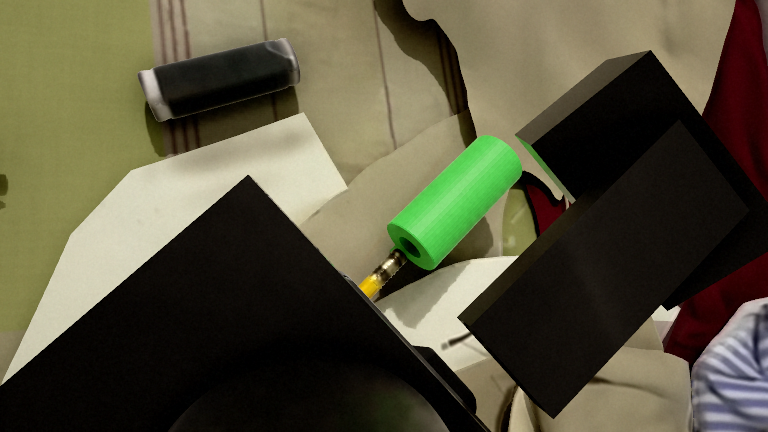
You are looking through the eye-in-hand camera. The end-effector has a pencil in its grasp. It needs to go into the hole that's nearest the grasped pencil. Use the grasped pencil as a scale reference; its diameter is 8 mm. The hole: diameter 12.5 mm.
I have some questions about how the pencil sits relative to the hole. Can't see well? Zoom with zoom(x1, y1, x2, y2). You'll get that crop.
zoom(350, 210, 450, 310)
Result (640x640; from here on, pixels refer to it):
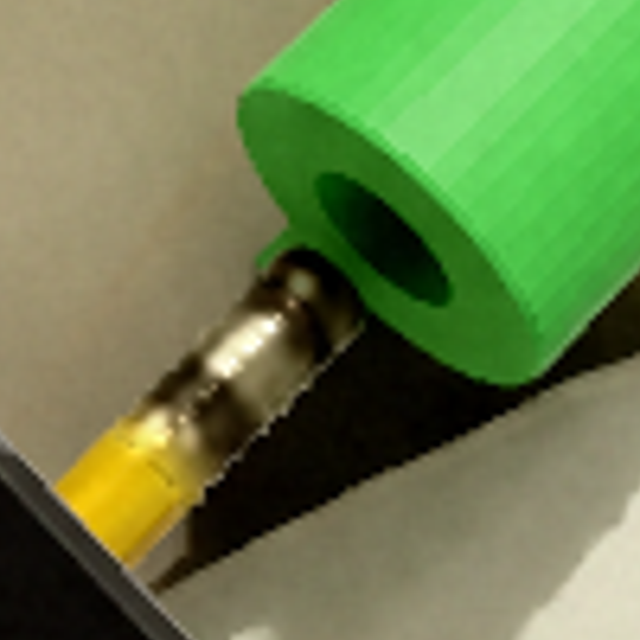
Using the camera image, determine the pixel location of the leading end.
(329, 281)
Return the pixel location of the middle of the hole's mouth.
(382, 239)
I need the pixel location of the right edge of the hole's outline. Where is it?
(448, 304)
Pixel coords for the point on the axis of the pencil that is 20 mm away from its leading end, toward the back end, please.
(135, 483)
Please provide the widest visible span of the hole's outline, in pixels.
185 px
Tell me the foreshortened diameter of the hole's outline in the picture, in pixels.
57 px
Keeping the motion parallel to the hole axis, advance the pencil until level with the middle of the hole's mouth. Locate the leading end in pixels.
(355, 255)
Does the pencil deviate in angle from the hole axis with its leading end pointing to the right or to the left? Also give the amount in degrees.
left, 0.9°
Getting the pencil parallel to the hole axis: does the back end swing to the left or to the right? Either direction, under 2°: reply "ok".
ok
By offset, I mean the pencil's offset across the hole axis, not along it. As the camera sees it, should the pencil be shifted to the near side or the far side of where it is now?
the near side
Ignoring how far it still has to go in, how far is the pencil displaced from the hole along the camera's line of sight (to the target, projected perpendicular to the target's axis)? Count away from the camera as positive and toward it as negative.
+7.0 mm
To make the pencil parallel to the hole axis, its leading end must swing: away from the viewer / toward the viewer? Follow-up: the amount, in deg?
toward, 1.7°
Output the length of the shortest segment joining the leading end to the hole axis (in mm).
7.0 mm
